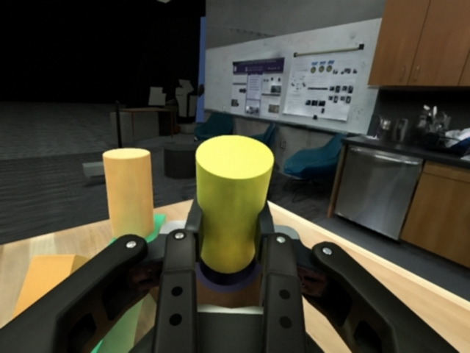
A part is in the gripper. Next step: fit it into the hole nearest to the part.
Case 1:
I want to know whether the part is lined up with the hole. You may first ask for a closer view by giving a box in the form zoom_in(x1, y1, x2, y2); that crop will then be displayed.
zoom_in(140, 130, 330, 320)
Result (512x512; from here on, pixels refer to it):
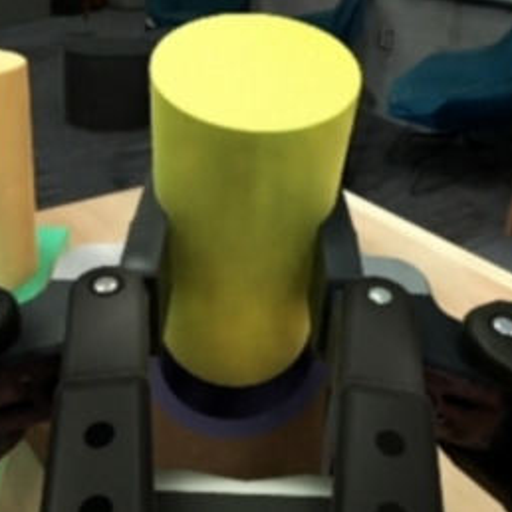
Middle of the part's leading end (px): [236, 315]
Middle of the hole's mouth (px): [236, 339]
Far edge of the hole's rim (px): [226, 274]
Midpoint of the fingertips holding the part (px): [243, 202]
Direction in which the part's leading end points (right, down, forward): [-0.07, 0.78, 0.62]
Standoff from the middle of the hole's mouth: 7 mm
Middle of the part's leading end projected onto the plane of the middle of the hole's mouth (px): [238, 330]
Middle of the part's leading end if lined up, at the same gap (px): [234, 324]
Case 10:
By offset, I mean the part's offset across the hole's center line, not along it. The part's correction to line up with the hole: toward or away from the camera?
Toward
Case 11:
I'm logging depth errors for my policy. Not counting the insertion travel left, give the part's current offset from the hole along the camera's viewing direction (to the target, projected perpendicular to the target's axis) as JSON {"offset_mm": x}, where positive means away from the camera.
{"offset_mm": 2}
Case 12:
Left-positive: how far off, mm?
-1 mm
